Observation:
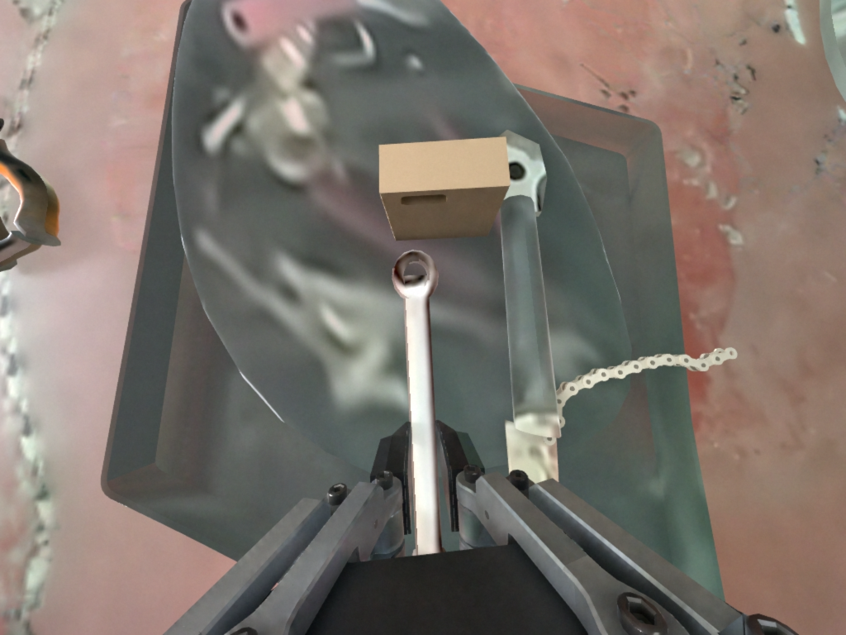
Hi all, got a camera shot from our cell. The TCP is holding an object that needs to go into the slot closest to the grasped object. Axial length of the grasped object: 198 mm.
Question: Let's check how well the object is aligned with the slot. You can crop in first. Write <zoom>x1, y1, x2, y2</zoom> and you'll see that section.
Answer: <zoom>290, 120, 630, 460</zoom>
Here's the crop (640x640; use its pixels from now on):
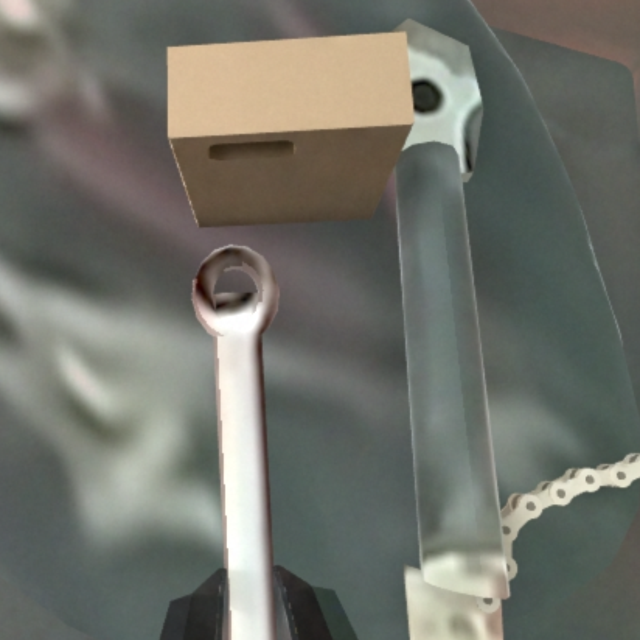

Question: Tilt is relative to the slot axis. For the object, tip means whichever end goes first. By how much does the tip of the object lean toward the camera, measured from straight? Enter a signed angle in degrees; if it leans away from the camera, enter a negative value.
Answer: 8.6°

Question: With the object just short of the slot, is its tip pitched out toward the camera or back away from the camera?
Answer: Out toward the camera

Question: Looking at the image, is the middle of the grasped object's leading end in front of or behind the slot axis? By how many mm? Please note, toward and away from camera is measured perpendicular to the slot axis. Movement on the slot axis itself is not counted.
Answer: 2.1 mm behind

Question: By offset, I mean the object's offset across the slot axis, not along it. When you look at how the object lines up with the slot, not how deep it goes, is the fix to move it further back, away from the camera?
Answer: No

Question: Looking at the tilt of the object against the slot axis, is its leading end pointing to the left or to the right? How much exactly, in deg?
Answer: 1.0° left

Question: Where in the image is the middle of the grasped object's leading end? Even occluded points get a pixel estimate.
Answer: [232, 244]

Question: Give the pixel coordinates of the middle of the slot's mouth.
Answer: [251, 150]

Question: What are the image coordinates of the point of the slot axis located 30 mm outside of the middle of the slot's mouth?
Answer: [254, 243]

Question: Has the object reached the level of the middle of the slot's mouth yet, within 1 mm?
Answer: no

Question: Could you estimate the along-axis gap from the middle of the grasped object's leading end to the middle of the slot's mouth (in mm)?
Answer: 29.2

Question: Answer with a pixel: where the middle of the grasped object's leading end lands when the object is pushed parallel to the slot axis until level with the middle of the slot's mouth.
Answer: [229, 155]

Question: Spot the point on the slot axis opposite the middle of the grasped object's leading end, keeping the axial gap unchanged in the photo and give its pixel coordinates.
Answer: [254, 240]

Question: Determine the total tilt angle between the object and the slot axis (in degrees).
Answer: 8.6
